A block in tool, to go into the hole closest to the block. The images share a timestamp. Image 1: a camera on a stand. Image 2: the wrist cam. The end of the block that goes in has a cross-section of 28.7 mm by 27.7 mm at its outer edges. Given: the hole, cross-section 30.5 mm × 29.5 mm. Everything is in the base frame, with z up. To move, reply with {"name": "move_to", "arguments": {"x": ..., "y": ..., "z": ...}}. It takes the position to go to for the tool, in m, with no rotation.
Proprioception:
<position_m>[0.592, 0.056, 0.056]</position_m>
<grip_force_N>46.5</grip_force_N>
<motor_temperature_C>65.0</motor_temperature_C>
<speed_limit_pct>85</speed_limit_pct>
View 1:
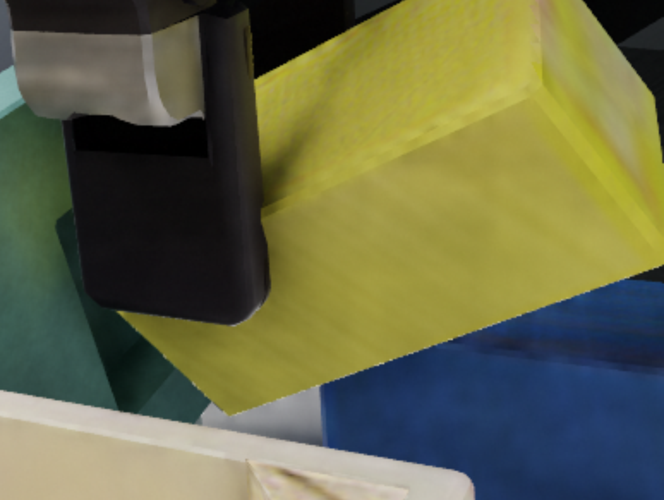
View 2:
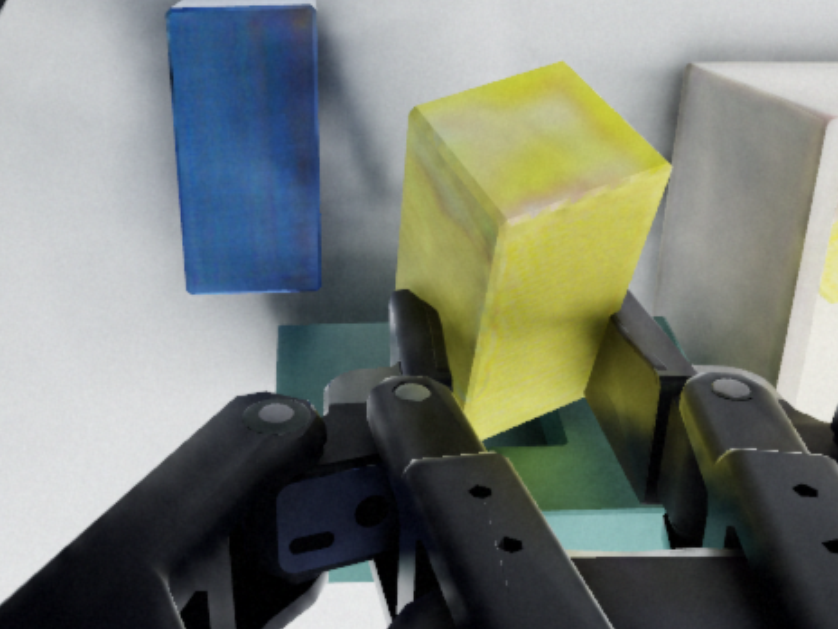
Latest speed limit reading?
85%
